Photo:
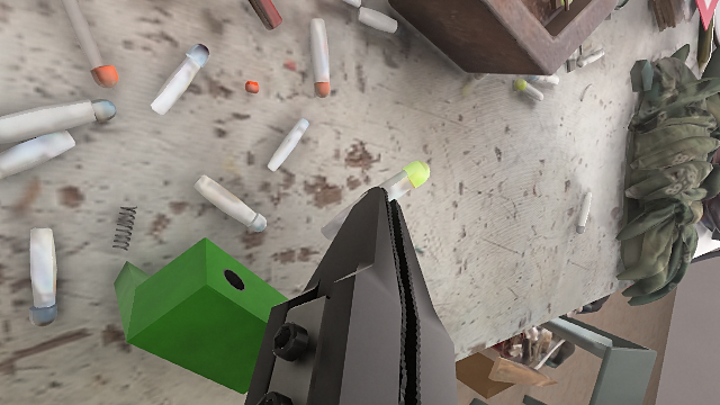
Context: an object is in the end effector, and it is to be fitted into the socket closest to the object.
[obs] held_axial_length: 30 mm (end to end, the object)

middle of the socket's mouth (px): [234, 279]
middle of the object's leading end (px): [325, 235]
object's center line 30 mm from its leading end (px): [427, 165]
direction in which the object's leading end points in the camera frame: [-0.82, 0.57, 0.10]
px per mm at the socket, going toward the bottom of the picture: 3.9
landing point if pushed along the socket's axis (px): [240, 296]
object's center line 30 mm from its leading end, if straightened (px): [425, 163]
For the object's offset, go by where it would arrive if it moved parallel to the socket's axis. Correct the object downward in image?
No
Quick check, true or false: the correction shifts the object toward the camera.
False
